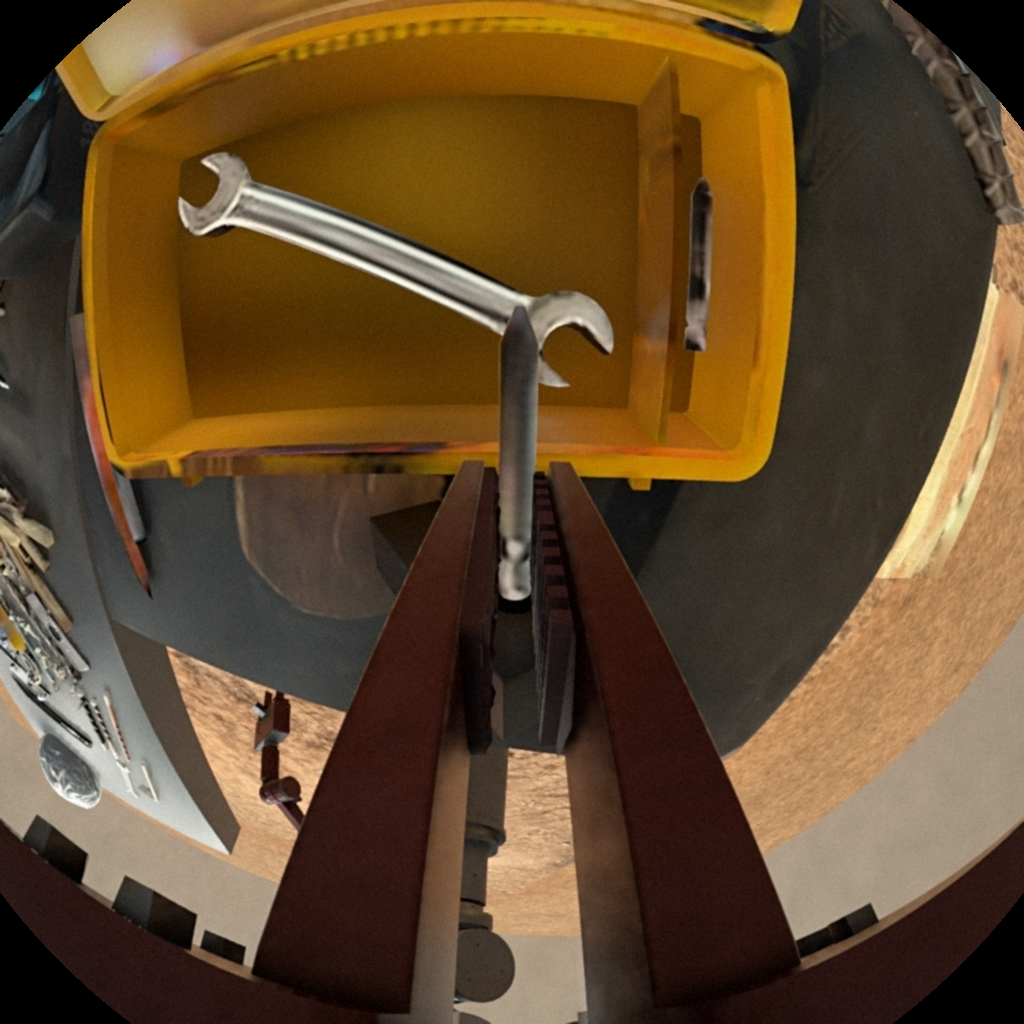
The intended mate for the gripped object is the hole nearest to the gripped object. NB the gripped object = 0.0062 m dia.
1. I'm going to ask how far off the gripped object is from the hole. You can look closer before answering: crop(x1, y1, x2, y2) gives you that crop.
crop(410, 370, 700, 660)
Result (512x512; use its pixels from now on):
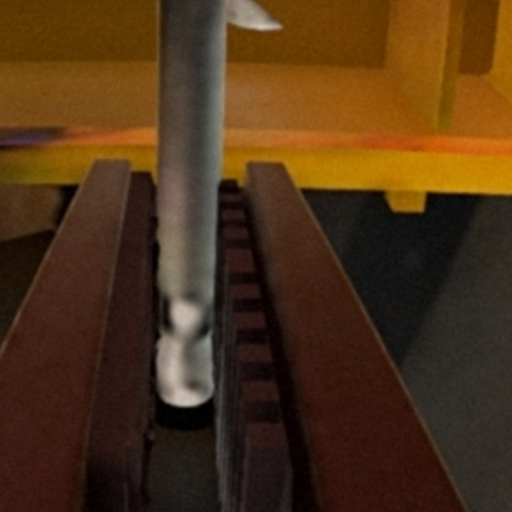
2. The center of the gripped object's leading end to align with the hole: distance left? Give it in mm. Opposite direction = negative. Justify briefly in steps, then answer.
Leading end at (184, 391), hole at (185, 405)
Gap along the axis ≈ 5.2 mm
Pushed straight in, it lands at (184, 427)
Its miss has a component of 0.3 px left
Scale that way ≈ 8.45 px/mm
Offset = 0.3 / 8.45 = 0.0 mm
Answer: 0.0
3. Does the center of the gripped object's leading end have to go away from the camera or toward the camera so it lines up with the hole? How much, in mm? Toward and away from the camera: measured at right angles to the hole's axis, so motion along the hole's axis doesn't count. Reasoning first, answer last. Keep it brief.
Leading end at (184, 391), hole at (185, 405)
Gap along the axis ≈ 5.2 mm
Pushed straight in, it lands at (184, 427)
Its miss has a component of 21.9 px toward the camera
Scale that way ≈ 5.19 px/mm
Offset = 21.9 / 5.19 = 4.2 mm
Answer: Away, 4.2 mm
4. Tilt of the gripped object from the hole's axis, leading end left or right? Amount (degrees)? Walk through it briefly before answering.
Leading end at (184, 391)
30 mm back along its center line: (190, 132)
If it were straight, that would be at (188, 133)
The difference has a component of 1.7 px right
At about 10.53 px/mm, that's 1.7 / 10.53 = 0.2 mm
Its back end leans asin(0.2 / 30) = 0° that way
Answer: 0°
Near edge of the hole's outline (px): (184, 431)
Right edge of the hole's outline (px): (227, 405)
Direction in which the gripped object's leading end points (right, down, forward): [-0.01, 0.90, 0.43]
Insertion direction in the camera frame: [-0.01, 0.90, 0.44]
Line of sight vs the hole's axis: 53°
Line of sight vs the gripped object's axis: 54°
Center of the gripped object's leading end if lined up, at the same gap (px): (185, 370)
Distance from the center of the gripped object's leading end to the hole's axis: 4.2 mm
